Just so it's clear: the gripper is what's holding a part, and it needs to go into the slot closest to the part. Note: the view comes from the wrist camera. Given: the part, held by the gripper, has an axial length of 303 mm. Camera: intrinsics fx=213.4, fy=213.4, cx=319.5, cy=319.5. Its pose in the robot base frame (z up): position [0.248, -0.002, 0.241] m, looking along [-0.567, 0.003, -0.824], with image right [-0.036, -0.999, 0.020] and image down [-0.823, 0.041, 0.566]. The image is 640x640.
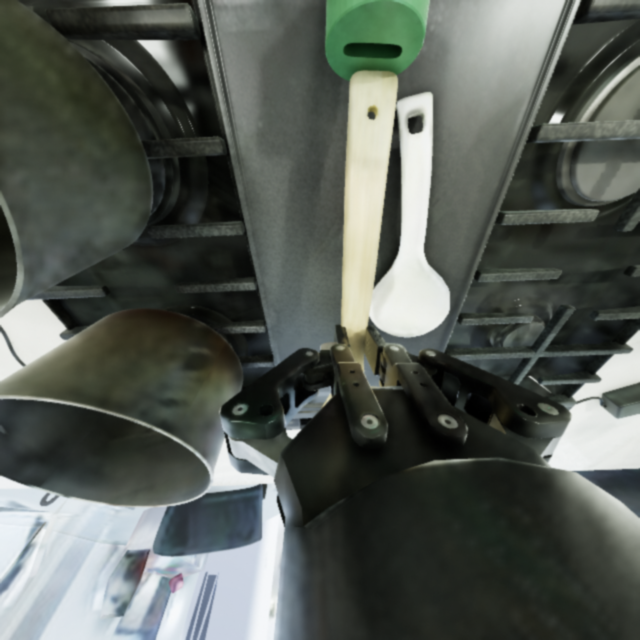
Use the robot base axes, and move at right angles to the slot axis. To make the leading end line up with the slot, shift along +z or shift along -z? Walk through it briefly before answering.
Move right ≈ -1.8 mm, along [-0.02, -0.98, 0.19]
Move to the far side ≈ -12.5 mm, along [-0.27, -0.18, -0.95]
z: -1.8 × 0.19 + -12.5 × -0.95 = 11.5 mm
Answer: +z

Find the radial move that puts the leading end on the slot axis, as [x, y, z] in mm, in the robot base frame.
[3.4, 4.0, 11.5]

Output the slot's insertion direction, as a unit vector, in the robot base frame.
[0.96, -0.07, -0.26]

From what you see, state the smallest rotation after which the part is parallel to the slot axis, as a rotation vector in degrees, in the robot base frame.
[0, -1, -1]

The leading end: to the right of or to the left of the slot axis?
right

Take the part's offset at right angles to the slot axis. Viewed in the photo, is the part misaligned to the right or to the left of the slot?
Right

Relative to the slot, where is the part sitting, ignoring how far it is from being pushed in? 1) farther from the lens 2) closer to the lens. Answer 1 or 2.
1

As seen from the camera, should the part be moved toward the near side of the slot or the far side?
near

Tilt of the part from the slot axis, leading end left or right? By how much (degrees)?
left, 1 degree

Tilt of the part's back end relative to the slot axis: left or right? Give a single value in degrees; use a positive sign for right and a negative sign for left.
1

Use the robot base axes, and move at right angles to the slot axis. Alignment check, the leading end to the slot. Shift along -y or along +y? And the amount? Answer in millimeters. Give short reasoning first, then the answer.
Move right ≈ -1.8 mm, along [-0.02, -0.98, 0.19]
Move to the far side ≈ -12.5 mm, along [-0.27, -0.18, -0.95]
y: -1.8 × -0.98 + -12.5 × -0.18 = 4.0 mm
Answer: +y, 4.0 mm

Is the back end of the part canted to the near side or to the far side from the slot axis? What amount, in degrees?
near side, 1 degree

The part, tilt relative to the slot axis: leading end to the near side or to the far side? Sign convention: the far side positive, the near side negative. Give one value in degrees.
1
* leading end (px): (374, 74)
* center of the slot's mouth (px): (372, 50)
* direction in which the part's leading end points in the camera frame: [0.01, -0.95, -0.31]
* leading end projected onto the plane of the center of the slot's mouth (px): (374, 70)
